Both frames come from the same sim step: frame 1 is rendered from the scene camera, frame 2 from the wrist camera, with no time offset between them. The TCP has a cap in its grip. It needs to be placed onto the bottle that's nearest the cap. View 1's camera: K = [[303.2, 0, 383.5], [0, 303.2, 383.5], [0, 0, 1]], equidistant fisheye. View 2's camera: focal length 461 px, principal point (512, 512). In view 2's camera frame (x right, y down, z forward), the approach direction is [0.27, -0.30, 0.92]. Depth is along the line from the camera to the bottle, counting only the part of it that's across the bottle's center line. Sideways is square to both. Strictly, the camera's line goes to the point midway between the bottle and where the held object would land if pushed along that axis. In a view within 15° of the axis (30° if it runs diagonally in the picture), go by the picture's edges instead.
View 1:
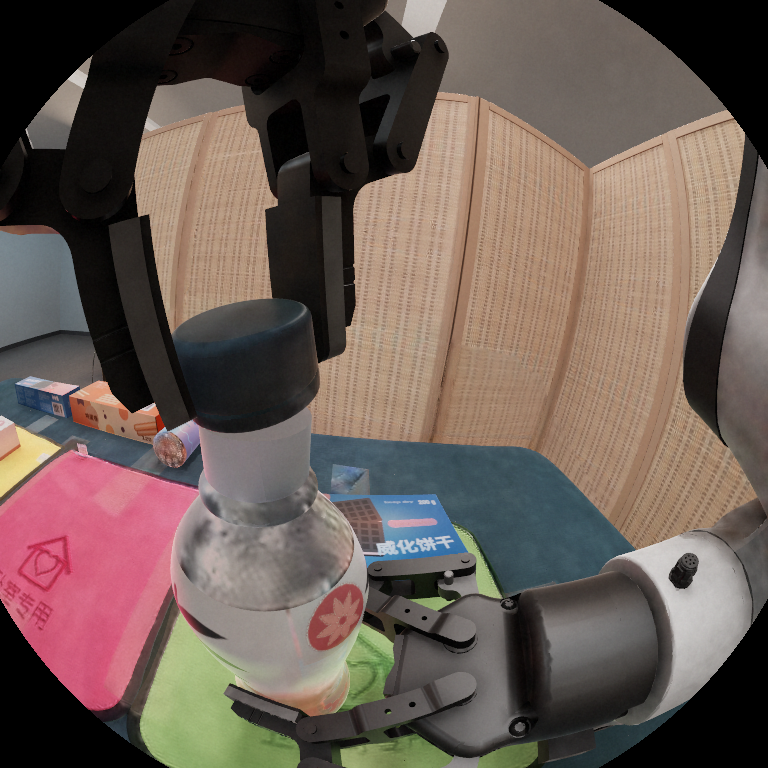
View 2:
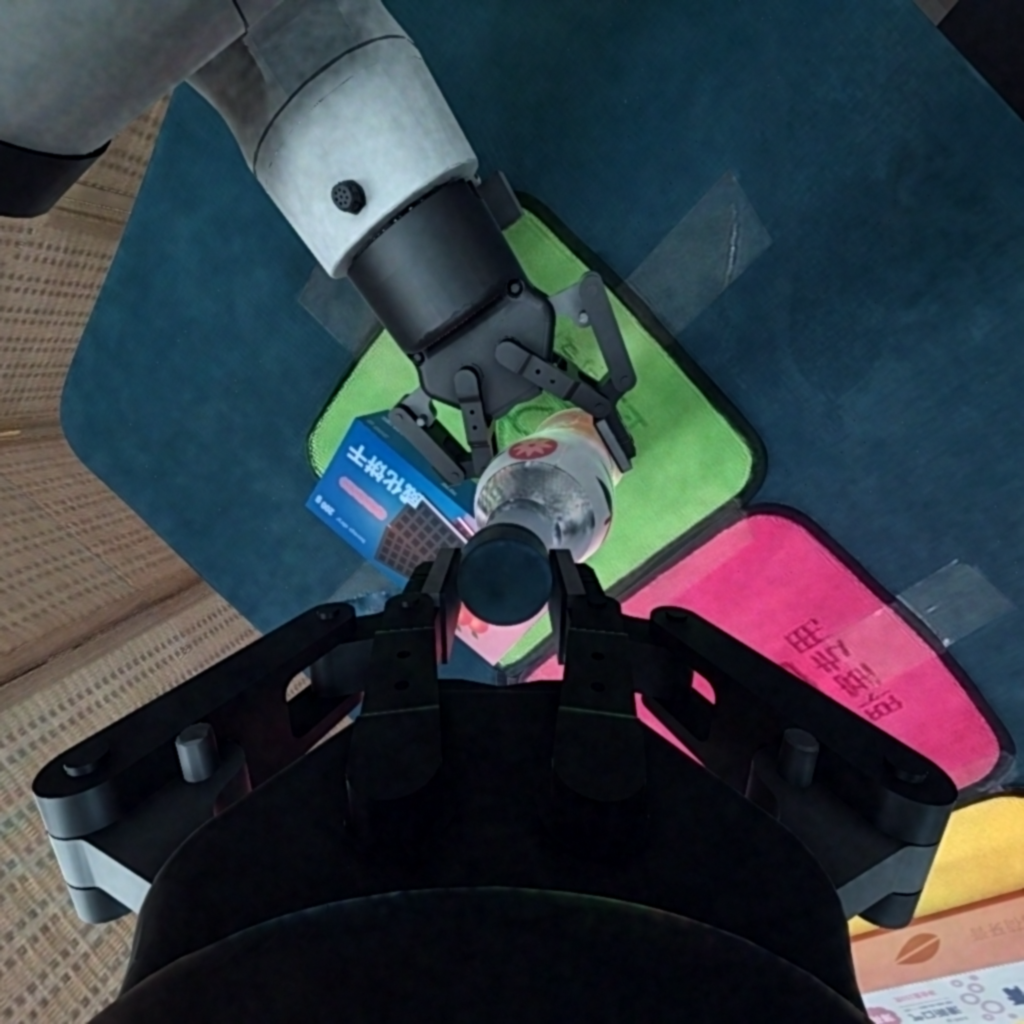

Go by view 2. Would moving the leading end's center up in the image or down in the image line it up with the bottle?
Up
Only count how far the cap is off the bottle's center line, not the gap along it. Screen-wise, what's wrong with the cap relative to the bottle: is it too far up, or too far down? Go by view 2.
It's too far down on the screen.
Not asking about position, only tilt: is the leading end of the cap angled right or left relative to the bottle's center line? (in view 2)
Left
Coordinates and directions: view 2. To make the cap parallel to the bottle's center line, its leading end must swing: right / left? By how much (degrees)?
Right, 16°
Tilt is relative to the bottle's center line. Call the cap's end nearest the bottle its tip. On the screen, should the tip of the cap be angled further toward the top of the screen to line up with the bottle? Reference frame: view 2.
Yes
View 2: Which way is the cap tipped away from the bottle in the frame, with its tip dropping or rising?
dropping
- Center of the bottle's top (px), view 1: (254, 412)
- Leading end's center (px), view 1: (252, 390)
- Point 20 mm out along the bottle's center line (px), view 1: (257, 325)
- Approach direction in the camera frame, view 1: [-0.15, 0.95, 0.29]
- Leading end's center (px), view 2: (505, 564)
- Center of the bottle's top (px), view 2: (509, 555)
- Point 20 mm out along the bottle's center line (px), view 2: (492, 579)
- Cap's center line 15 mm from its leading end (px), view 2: (504, 582)
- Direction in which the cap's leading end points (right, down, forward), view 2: [0.00, -0.26, 0.97]
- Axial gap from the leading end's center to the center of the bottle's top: 4.9 mm
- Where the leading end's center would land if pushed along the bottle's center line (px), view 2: (508, 559)
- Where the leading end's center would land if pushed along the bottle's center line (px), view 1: (252, 410)
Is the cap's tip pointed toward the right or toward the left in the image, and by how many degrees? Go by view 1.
Toward the right, 13°
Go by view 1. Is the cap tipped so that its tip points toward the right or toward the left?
Its tip points toward the right.
